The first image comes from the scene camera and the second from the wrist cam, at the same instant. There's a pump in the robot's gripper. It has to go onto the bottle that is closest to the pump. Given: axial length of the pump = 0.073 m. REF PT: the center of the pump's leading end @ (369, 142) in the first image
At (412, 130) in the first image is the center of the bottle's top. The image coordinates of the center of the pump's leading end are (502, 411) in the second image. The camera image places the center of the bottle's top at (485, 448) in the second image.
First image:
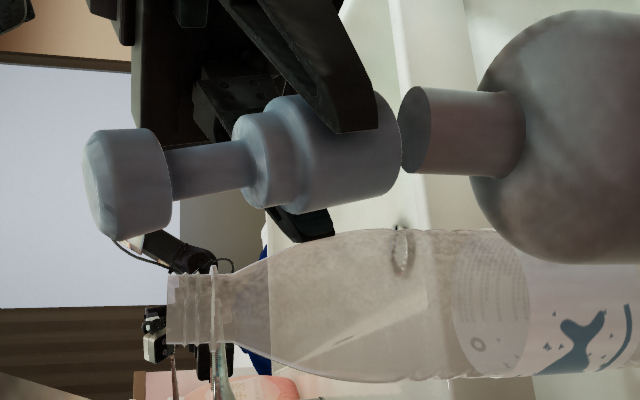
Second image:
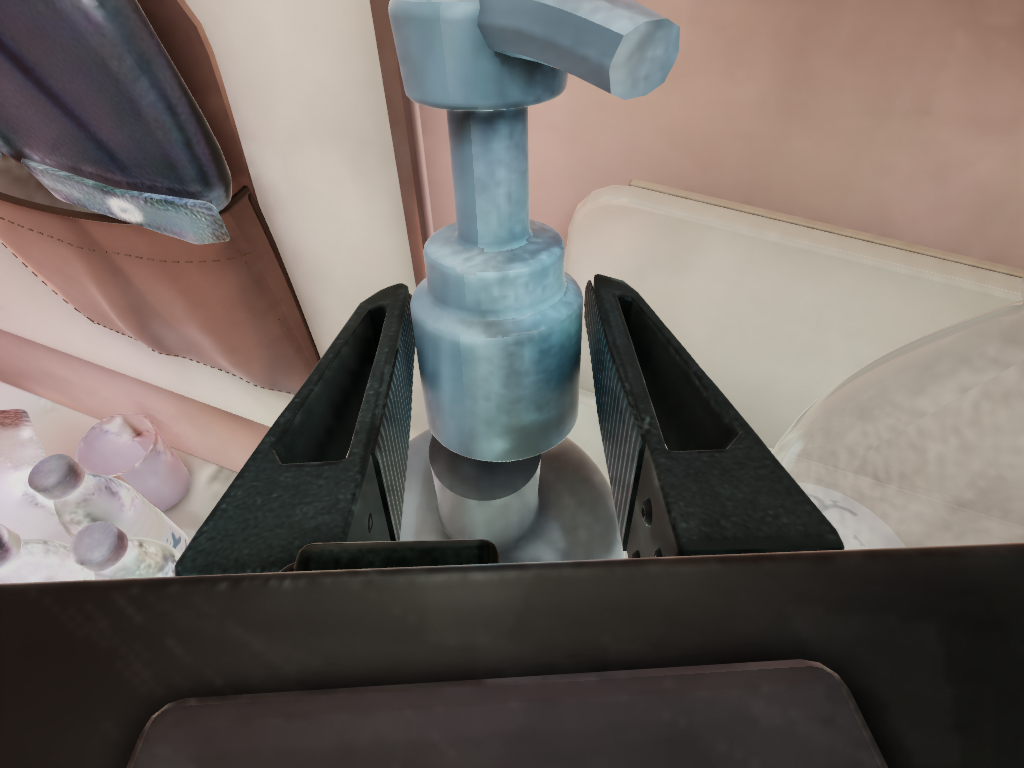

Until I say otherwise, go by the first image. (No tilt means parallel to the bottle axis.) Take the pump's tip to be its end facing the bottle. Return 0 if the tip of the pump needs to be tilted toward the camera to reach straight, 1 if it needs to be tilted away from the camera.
0
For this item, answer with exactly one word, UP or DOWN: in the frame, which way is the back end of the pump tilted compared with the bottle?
DOWN
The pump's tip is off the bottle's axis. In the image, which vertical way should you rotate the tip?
Down
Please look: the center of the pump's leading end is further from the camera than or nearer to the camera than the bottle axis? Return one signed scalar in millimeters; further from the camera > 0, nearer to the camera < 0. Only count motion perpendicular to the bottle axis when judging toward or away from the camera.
1.1
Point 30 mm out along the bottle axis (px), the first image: (304, 123)
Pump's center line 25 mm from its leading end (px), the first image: (287, 156)
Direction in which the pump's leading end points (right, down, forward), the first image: [0.86, -0.18, 0.47]
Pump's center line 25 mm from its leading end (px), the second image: (496, 298)
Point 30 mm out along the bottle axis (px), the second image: (480, 361)
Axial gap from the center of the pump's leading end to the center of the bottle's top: 11.6 mm
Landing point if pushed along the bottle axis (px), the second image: (502, 441)
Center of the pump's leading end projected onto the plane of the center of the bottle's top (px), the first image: (409, 144)
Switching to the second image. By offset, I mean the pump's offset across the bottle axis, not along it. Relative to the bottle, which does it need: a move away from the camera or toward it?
toward
